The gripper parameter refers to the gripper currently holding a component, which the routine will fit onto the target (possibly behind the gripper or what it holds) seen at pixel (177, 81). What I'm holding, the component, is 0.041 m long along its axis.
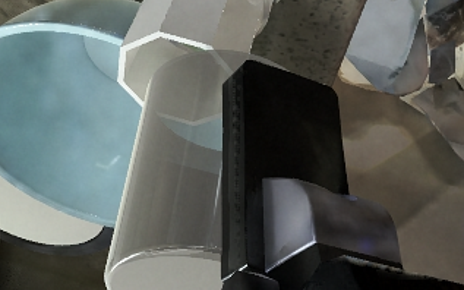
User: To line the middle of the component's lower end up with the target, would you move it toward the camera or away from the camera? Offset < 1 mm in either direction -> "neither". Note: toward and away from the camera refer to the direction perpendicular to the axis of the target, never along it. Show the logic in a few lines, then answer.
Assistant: Leading end at (229, 106), target at (177, 81)
Gap along the axis ≈ 7.3 mm
Pushed straight on, it lands at (236, 82)
Its miss has a component of 18.1 px toward the camera
Scale that way ≈ 2.98 px/mm
Offset = 18.1 / 2.98 = 6.1 mm
So: Away
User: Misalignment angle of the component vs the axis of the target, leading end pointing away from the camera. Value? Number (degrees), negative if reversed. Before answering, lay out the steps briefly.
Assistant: If it were straight, the component would be seen about 50° from end-on
It's seen about 53° from end-on
Its tail end leans 53 - 50 = 3° away from the camera, so its leading end points toward the camera
So: -3
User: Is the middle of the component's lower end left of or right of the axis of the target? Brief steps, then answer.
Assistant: Leading end at (229, 106), target at (177, 81)
Gap along the axis ≈ 7.3 mm
Pushed straight on, it lands at (236, 82)
Its miss has a component of 55.6 px right
Scale that way ≈ 4.46 px/mm
Offset = 55.6 / 4.46 = 12.5 mm
So: Right
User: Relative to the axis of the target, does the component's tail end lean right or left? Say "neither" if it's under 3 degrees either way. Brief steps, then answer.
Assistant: Leading end at (229, 106)
30 mm back along its center line: (209, 239)
If it were straight, that would be at (193, 231)
The difference has a component of 18.1 px right
At about 5.56 px/mm, that's 18.1 / 5.56 = 3.3 mm
Its tail end leans asin(3.3 / 30) = 6° that way, so its leading end points left
So: Right
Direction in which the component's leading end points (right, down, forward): [0.11, -0.68, 0.72]
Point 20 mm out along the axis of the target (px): (151, 151)
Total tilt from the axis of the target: 7 degrees
